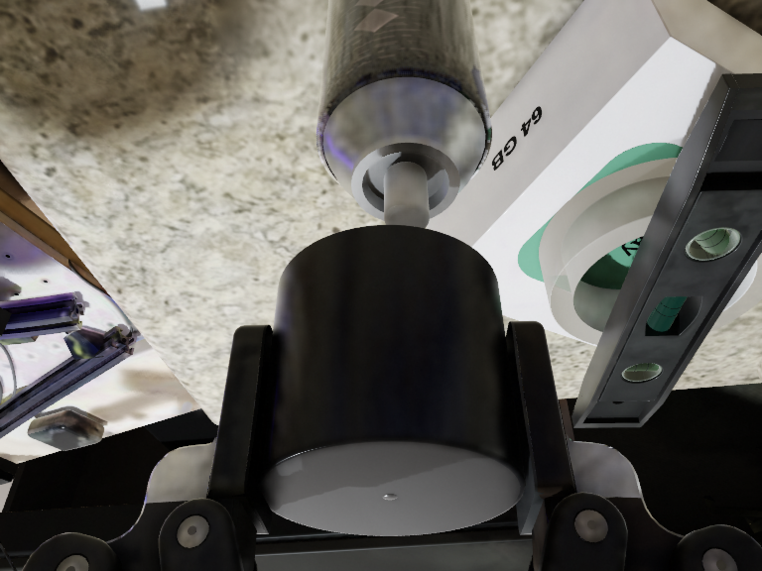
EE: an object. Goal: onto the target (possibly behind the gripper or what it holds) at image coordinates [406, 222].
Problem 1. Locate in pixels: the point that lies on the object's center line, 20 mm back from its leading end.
(388, 373)

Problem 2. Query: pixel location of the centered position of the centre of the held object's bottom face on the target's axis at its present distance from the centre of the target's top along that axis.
(410, 303)

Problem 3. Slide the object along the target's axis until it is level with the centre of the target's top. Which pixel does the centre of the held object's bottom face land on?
(387, 217)

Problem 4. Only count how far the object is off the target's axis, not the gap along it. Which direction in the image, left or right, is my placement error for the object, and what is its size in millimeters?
Left, 5 mm

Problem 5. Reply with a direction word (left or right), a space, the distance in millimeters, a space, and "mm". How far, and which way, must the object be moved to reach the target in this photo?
right 5 mm

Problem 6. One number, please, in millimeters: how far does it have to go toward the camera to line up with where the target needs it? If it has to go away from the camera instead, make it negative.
-2 mm

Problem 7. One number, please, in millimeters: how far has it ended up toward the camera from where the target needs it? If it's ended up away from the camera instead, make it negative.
+2 mm

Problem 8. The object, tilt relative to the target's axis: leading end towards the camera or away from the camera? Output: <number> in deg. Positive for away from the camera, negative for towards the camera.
-1

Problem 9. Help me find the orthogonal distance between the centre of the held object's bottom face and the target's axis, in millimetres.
6 mm
